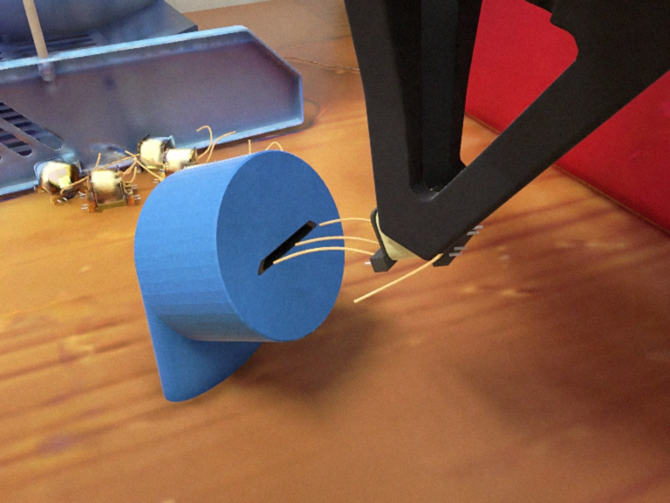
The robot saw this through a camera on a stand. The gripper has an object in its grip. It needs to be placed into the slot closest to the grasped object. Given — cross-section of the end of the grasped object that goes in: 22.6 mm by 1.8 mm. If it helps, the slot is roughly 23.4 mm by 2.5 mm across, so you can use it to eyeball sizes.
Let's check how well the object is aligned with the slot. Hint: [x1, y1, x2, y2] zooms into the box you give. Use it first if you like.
[220, 160, 420, 360]
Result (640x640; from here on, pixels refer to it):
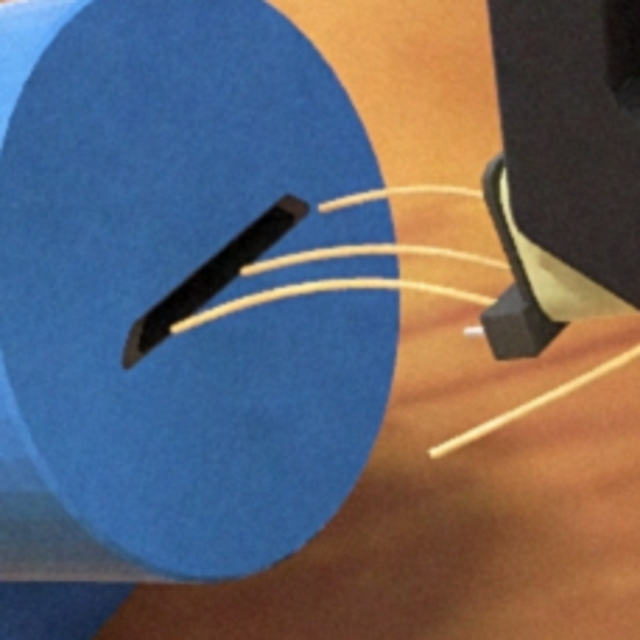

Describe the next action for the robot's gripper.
It's lined up and straight, so guide it straight in.

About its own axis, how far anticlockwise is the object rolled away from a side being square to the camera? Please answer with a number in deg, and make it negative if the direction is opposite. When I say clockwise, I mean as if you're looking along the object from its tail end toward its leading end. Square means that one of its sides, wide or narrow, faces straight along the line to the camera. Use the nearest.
21.8

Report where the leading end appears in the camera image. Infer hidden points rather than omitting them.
[249, 265]

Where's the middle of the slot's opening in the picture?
[217, 273]

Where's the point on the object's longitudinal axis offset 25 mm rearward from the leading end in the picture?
[495, 230]

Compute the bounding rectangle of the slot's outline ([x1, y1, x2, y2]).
[137, 206, 293, 347]

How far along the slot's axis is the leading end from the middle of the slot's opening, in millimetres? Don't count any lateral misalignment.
3.6 mm

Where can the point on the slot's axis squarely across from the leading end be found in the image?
[249, 269]

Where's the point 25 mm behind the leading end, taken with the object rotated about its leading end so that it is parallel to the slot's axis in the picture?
[497, 238]

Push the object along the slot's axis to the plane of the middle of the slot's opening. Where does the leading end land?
[217, 268]
